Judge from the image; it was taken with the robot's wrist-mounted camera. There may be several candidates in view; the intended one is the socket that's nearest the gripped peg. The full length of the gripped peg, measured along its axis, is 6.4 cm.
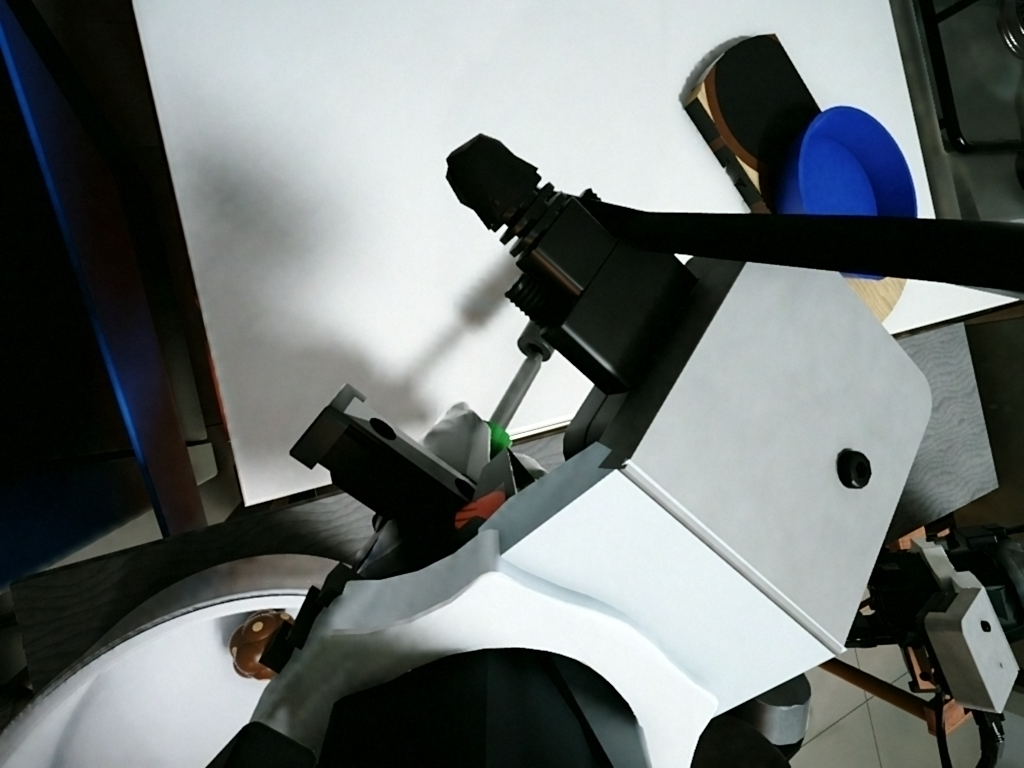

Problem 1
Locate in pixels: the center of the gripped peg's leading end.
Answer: [538, 354]
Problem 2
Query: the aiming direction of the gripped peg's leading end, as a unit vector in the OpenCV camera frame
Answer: [0.45, -0.77, 0.45]
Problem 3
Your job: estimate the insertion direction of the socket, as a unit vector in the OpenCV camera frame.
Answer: [0.44, -0.77, 0.46]
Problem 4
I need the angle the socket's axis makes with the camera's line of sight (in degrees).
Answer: 58°
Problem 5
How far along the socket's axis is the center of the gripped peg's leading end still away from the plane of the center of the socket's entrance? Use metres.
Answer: 0.0018 m
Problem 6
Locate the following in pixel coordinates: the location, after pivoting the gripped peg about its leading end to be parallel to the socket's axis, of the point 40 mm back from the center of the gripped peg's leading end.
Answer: [492, 435]
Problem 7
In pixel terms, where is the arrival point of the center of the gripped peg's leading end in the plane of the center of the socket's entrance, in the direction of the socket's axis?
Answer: [539, 350]
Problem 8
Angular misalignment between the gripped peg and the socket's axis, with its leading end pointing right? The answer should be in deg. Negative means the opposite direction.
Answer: +1
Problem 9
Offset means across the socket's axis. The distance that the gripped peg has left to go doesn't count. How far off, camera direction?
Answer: 1.8 mm too close to the camera.
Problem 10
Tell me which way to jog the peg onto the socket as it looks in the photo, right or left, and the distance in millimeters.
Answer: Left, 2.5 millimeters
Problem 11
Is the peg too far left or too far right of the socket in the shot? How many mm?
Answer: Right, 2.5 mm
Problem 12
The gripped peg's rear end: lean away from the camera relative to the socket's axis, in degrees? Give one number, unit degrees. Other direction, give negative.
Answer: 0
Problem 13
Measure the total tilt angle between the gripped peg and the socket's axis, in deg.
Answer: 1°
